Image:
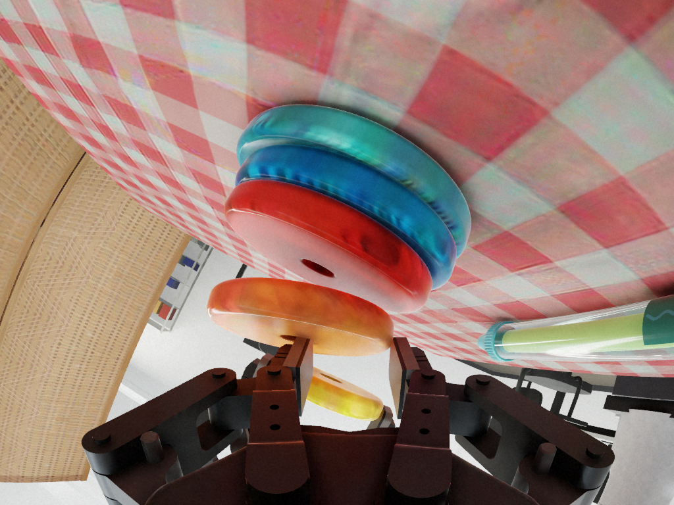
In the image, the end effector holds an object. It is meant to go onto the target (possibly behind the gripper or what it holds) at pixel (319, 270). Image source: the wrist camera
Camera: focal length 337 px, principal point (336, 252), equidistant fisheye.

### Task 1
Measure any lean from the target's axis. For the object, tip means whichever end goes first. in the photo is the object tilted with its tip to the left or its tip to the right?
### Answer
left
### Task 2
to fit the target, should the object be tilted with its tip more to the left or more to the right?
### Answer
right
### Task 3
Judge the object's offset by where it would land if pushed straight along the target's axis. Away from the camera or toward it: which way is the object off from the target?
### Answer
away
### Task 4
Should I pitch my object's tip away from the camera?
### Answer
No.
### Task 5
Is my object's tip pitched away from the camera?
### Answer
Yes.
